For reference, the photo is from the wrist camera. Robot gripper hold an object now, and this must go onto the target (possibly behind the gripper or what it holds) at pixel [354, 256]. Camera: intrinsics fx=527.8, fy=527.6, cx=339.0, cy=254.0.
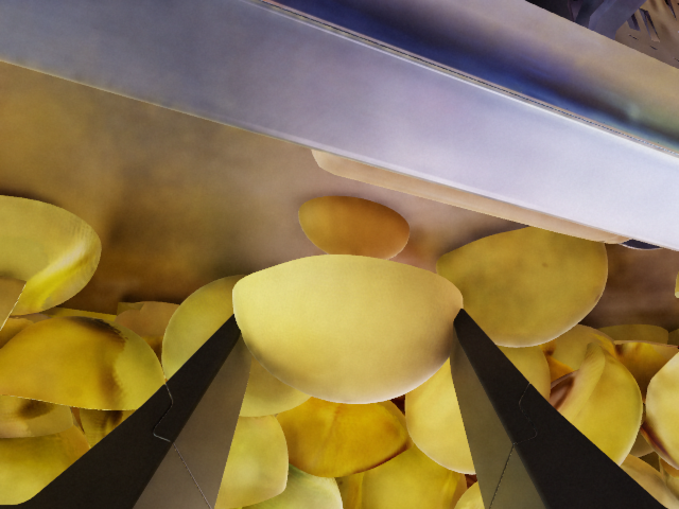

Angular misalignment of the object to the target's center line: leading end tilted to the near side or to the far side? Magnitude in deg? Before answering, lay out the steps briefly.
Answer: Leading end at [350, 302]
20 mm back along its center line: [351, 368]
If it were straight, that would be at [350, 367]
The difference has a component of 0.7 px to the far side
At about 1.04 px/mm, that's 0.7 / 1.04 = 0.7 mm
Its tail end leans asin(0.7 / 20) = 2° that way, so its leading end points to the near side
Answer: Near side, 2°

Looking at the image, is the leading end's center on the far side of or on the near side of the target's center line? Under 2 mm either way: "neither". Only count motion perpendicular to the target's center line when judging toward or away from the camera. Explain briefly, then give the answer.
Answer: Leading end at [350, 302], target at [354, 256]
Gap along the axis ≈ 20.2 mm
Pushed straight on, it lands at [349, 243]
Its miss has a component of 12.2 px to the near side
Scale that way ≈ 1.5 px/mm
Offset = 12.2 / 1.5 = 8.1 mm
Answer: Near side

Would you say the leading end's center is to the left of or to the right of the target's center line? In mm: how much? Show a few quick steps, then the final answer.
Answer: Leading end at [350, 302], target at [354, 256]
Gap along the axis ≈ 20.2 mm
Pushed straight on, it lands at [349, 243]
Its miss has a component of 5.1 px left
Scale that way ≈ 3.08 px/mm
Offset = 5.1 / 3.08 = 1.7 mm
Answer: Left, 1.7 mm
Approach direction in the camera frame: [0.00, -0.88, 0.48]
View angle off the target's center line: 61°
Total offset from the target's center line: 8.3 mm
